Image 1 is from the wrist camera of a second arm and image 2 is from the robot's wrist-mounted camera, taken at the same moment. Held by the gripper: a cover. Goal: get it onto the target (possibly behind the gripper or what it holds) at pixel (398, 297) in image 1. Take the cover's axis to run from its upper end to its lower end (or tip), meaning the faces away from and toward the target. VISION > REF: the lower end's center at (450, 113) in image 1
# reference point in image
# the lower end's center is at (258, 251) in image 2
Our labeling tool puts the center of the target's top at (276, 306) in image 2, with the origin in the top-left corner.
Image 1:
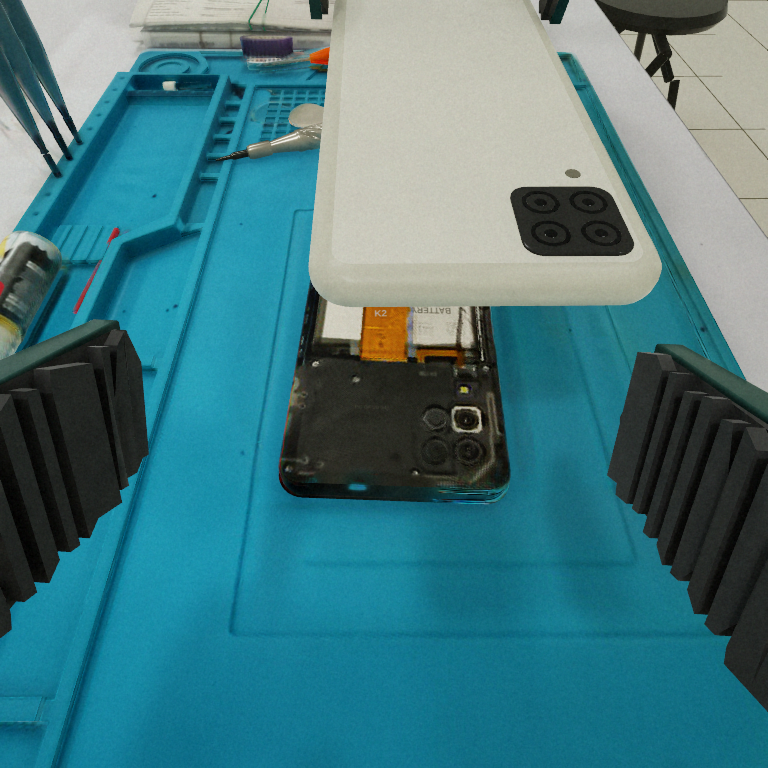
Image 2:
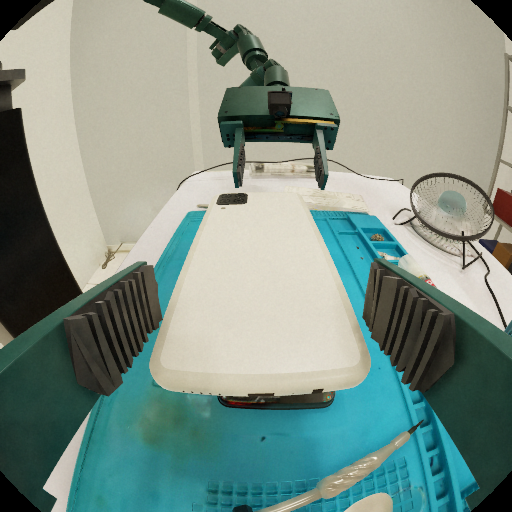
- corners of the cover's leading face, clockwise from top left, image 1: (335, 10), (524, 11), (663, 306), (308, 309)
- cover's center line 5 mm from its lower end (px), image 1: (452, 96)
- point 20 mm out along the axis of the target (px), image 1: (400, 259)
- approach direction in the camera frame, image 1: [-0.01, 0.57, 0.82]
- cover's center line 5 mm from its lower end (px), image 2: (258, 244)
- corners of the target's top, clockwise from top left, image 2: (241, 250), (309, 251), (337, 402), (214, 401)
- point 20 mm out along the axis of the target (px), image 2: (277, 289)
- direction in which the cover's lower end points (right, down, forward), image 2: [0.01, 0.82, 0.58]
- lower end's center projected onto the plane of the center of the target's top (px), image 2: (259, 322)
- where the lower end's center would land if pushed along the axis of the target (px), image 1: (431, 270)

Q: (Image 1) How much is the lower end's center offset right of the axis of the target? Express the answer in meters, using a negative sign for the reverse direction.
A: 0.0126

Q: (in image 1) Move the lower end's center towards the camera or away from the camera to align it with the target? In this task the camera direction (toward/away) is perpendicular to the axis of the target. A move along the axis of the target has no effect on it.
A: towards

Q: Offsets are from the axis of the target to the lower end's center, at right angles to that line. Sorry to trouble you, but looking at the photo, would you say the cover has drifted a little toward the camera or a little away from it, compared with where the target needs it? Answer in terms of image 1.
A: away

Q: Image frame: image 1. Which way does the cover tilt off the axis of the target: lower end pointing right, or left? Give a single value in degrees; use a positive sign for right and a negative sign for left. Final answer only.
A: 0

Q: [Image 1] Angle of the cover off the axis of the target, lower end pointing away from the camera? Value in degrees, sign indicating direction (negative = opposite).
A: 0

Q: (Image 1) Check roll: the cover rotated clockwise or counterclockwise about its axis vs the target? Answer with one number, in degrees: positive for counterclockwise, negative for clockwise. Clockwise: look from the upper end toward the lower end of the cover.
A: 3

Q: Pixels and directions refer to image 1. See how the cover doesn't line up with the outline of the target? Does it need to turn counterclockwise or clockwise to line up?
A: clockwise
